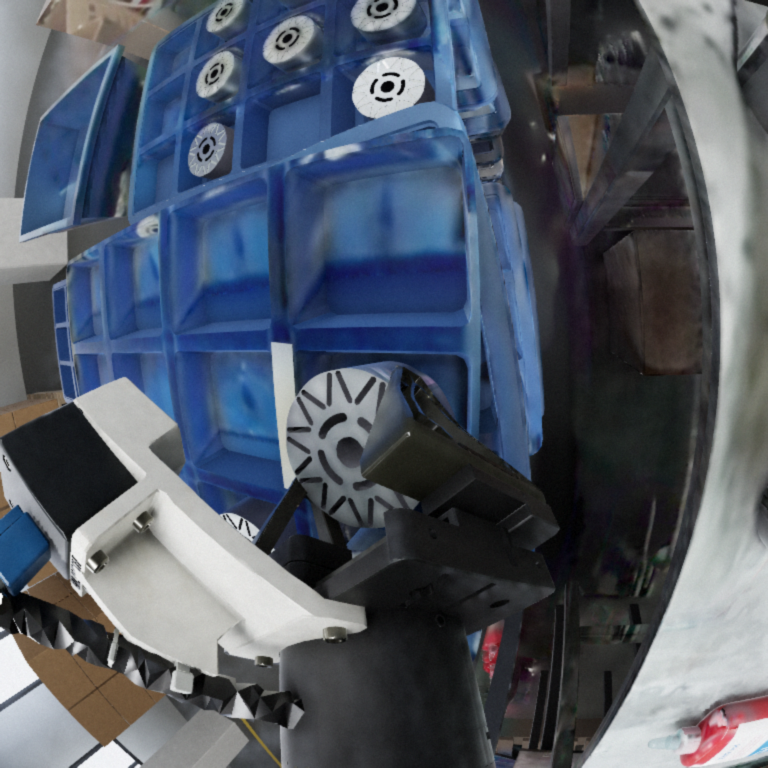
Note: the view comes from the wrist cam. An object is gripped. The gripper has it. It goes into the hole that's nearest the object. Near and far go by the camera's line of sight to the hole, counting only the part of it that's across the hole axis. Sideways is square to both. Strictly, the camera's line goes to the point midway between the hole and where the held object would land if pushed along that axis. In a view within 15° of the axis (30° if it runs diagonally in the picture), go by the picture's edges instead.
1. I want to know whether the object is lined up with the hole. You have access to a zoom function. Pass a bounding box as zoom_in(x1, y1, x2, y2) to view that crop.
zoom_in(220, 260, 620, 660)
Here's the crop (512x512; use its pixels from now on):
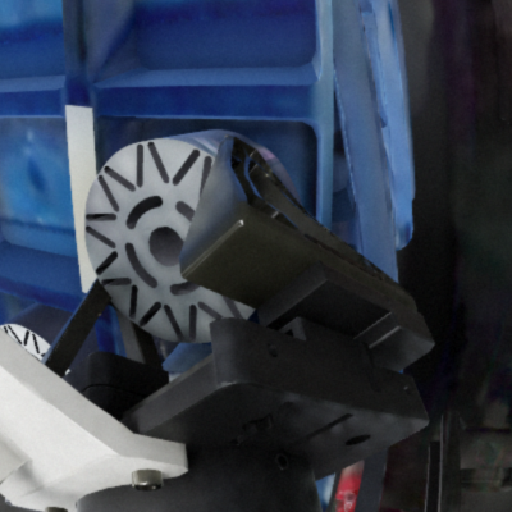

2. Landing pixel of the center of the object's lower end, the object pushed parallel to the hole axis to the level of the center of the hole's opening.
(223, 213)

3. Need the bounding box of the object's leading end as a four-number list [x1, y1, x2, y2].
[143, 130, 303, 301]

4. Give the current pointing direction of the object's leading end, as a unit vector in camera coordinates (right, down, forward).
[0.45, -0.13, 0.89]

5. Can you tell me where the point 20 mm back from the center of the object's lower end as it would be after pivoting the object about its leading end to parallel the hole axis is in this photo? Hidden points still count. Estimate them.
(197, 236)

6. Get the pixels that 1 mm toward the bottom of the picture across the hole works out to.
2.2

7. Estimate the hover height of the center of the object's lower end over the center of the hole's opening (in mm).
7.9

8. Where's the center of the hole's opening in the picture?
(200, 227)

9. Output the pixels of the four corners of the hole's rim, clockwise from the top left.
(91, 114), (323, 117), (316, 341), (111, 304)

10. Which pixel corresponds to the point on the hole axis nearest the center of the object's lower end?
(193, 233)

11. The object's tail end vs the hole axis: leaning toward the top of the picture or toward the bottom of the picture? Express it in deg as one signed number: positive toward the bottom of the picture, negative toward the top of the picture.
-6

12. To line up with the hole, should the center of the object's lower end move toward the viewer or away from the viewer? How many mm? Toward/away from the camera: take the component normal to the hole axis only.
13.8 mm away

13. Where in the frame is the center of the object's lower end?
(217, 219)
